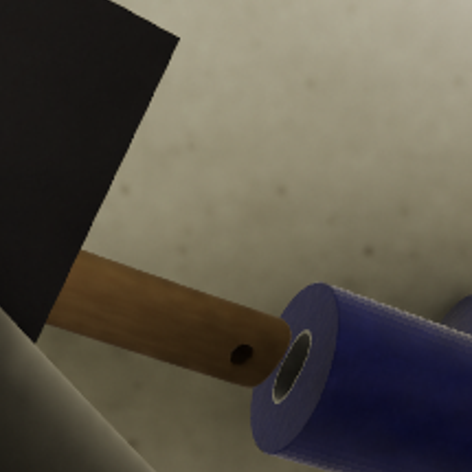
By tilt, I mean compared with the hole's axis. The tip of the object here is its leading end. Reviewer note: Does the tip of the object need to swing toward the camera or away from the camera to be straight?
The tip needs to swing 19° toward the camera.
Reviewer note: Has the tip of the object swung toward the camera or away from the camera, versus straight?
The tip has swung 19° away from the camera.
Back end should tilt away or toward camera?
away
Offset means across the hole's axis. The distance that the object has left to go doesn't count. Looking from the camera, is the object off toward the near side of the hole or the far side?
Near side
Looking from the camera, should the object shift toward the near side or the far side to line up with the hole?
Far side
